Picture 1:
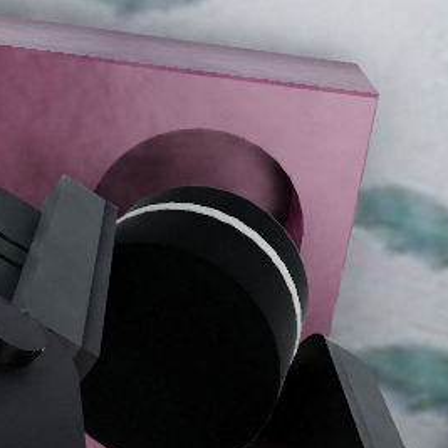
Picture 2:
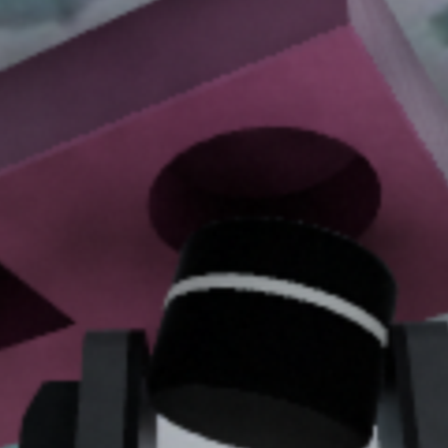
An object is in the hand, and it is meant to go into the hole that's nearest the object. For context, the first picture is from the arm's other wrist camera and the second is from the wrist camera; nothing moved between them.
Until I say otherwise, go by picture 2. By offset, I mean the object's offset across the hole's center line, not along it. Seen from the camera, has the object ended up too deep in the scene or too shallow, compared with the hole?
Too deep

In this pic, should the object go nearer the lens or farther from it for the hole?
Nearer

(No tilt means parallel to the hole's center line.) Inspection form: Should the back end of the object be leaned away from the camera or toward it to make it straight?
The back end should be leaned 10° toward the camera.

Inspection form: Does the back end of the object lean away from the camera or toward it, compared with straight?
The back end leans 10° away from the camera.

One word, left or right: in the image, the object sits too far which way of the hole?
right

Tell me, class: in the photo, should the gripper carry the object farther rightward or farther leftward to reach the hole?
It should carry it farther leftward.

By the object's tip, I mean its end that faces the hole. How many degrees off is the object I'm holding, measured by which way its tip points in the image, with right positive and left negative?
16°

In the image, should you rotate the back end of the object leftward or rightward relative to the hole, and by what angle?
Rightward, 16°
